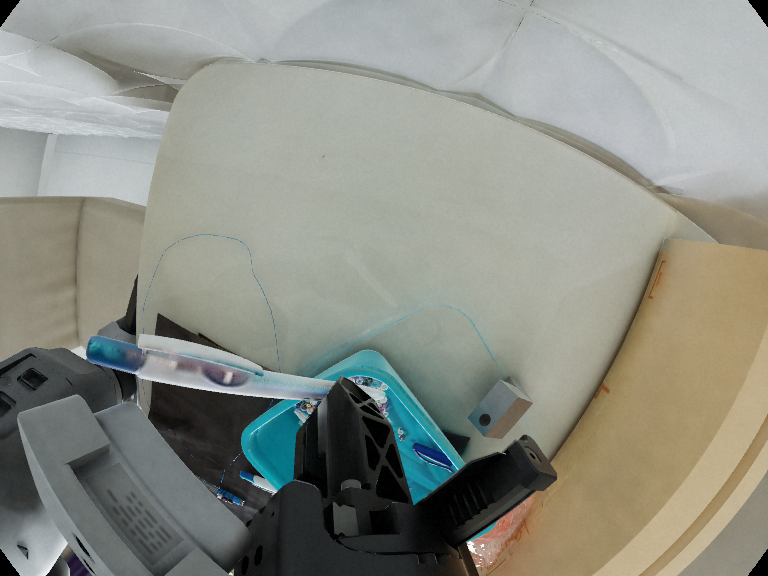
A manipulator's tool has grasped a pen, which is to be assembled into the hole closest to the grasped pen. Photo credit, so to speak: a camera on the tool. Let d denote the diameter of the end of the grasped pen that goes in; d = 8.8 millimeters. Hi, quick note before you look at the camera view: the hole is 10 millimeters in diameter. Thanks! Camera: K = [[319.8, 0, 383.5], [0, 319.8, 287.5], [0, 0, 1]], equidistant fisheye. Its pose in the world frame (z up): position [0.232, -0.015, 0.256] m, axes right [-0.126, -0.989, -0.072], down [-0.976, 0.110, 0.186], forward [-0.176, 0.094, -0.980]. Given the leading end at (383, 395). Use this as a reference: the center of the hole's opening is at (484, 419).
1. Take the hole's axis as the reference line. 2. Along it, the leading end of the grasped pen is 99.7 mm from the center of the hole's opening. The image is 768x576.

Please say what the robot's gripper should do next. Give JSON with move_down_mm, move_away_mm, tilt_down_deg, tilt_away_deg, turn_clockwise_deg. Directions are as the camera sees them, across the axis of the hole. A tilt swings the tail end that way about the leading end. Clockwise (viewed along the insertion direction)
{"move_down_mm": -0.3, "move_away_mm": -8.5, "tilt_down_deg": -8, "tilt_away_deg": 9, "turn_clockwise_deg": 0}

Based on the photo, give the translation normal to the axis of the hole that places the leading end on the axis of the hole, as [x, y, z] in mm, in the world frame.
[1.2, -6.2, 5.6]

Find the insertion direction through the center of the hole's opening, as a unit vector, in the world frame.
[-0.60, -0.60, -0.53]
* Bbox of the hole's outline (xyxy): [479, 413, 490, 426]
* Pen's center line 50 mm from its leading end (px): (311, 389)
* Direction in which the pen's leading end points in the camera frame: [0.63, 0.29, 0.72]
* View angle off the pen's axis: 39°
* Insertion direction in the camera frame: [0.71, 0.42, 0.57]
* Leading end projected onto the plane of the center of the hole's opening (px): (475, 418)
